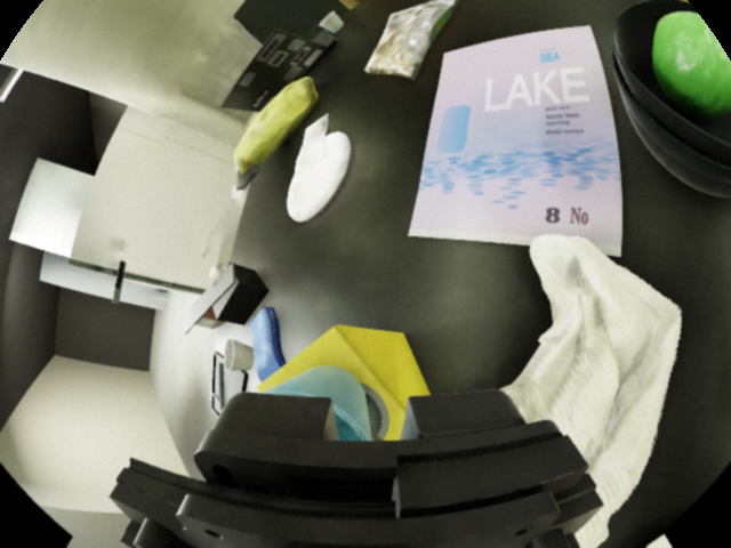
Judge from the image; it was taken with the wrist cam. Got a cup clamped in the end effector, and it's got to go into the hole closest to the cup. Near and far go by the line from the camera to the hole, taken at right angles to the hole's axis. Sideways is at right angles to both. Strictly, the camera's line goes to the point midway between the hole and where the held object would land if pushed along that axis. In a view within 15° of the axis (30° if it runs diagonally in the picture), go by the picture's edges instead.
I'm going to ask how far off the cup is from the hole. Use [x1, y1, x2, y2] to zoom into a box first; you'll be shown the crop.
[200, 290, 420, 510]
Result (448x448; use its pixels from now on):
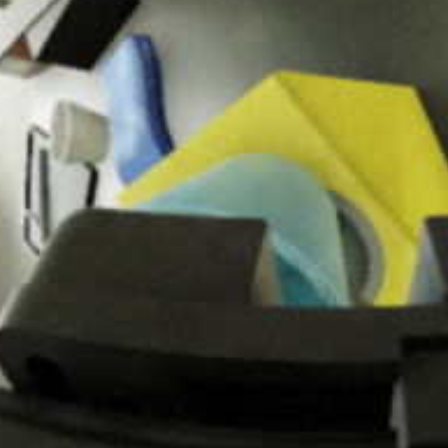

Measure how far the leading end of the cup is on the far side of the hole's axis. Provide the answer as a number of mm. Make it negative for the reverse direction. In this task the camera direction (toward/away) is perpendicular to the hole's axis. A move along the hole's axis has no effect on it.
-14.4

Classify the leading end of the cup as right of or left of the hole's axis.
left

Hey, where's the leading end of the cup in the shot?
[264, 220]

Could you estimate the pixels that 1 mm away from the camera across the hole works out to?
2.3

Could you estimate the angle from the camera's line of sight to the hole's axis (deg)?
24°

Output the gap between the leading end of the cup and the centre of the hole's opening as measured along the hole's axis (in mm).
3.0 mm

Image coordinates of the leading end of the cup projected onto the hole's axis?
[291, 268]

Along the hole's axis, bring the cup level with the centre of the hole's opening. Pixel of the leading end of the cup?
[265, 218]
